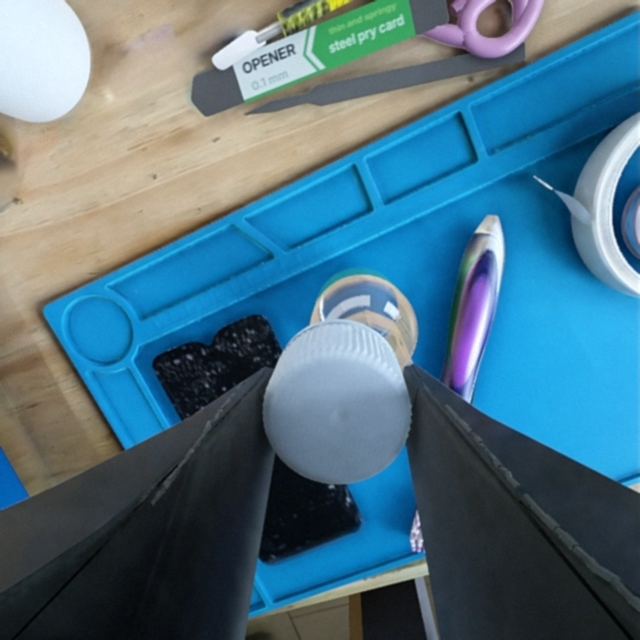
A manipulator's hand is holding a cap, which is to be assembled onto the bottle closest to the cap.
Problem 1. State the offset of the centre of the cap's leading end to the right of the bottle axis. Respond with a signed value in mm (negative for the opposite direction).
-9.5
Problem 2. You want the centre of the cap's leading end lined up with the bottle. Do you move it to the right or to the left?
Right
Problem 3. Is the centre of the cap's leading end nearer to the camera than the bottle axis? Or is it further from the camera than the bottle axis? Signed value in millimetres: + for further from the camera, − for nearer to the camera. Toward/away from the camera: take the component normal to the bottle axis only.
-4.7
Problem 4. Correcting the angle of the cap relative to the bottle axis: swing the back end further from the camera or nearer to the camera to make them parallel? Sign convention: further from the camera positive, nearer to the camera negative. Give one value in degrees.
-1
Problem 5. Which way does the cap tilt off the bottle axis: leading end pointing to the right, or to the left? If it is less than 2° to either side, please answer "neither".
neither
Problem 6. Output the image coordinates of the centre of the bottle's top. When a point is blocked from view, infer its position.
[370, 363]
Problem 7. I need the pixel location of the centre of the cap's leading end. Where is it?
[338, 378]
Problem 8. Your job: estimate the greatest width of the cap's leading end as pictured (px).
122 px
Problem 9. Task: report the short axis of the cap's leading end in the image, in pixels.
114 px
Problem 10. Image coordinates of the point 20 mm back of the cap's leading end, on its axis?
[336, 413]
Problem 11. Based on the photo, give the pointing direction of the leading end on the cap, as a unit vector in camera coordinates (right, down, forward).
[0.06, -0.24, 0.97]
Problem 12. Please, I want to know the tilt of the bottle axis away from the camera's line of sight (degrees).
19°
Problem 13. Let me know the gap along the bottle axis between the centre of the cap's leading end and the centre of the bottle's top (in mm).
22.9 mm
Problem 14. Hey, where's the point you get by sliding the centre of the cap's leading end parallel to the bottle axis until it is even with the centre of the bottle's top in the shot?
[338, 352]
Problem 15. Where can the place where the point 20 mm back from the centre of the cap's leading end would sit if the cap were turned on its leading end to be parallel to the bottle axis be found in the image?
[337, 411]
